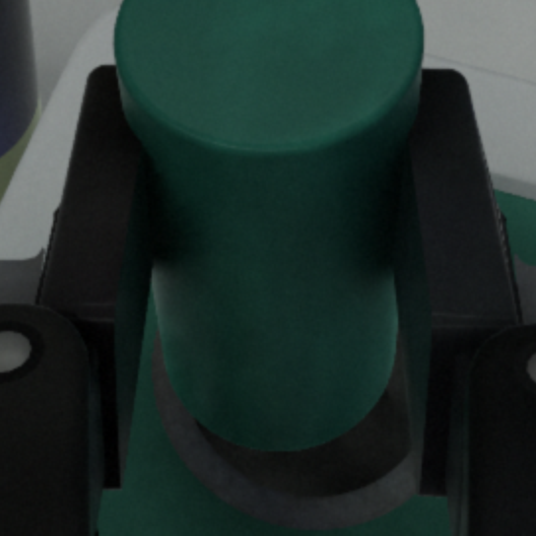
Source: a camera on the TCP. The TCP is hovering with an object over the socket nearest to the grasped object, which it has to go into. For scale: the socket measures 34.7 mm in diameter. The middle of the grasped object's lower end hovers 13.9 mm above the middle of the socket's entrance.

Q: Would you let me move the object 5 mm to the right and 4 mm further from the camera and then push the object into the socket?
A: Not yet. Tilt the object's top 7° to the right and 5° nearer to the camera, pivoting on its lower end. Then make that move, and guide it straight in.

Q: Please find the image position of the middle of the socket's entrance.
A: [309, 364]

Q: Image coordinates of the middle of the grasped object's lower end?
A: [279, 340]

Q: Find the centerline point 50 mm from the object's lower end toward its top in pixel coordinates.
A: [271, 91]

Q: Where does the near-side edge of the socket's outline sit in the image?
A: [279, 491]

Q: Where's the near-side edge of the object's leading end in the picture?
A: [249, 450]

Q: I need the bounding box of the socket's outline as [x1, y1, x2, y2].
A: [181, 247, 434, 496]

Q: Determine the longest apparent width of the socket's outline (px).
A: 258 px

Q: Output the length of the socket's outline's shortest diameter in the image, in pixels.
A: 243 px

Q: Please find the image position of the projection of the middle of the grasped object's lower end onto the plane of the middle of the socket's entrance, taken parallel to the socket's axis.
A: [270, 381]

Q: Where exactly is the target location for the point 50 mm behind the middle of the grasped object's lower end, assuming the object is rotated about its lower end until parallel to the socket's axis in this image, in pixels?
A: [322, 139]
